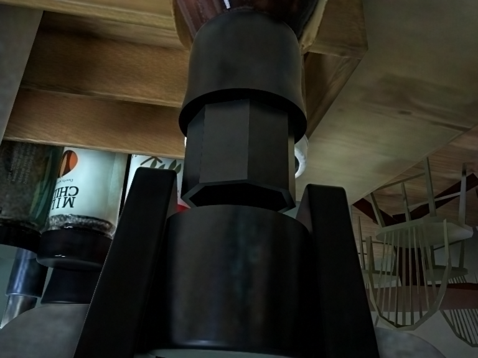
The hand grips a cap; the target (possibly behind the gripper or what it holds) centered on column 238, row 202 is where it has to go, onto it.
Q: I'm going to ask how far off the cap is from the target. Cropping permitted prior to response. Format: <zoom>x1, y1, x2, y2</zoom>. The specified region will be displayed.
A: <zoom>130, 108, 380, 358</zoom>
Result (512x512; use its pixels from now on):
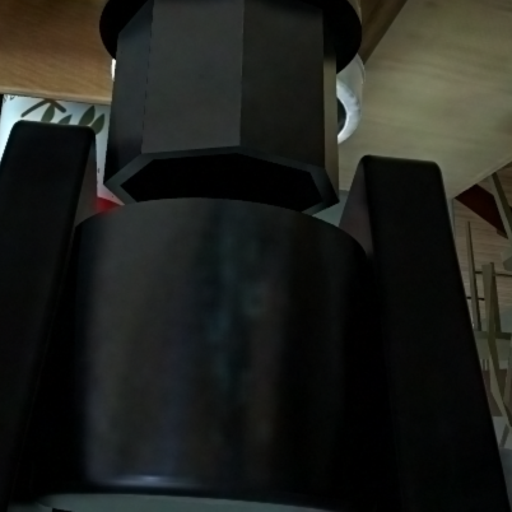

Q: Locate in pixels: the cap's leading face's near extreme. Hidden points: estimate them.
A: [219, 198]

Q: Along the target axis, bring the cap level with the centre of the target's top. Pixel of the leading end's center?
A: [219, 191]

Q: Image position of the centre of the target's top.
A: [222, 193]

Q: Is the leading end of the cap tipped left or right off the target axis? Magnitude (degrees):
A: right, 1°

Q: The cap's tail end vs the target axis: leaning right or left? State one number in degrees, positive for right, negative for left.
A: -1

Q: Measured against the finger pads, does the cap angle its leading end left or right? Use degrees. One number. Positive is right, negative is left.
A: -1

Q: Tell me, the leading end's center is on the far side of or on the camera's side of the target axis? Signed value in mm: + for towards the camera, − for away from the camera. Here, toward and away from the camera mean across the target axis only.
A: +0.6

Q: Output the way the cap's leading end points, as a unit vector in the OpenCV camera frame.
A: [0.06, -0.88, 0.47]

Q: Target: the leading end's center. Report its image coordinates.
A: [216, 260]

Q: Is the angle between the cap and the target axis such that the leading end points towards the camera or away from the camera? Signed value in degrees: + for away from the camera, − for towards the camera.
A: +4

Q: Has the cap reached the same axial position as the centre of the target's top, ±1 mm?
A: no

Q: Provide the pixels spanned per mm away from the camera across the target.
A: 3.9

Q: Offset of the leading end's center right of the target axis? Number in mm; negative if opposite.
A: -0.3

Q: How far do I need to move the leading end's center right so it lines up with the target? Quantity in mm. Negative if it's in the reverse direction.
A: +0.3
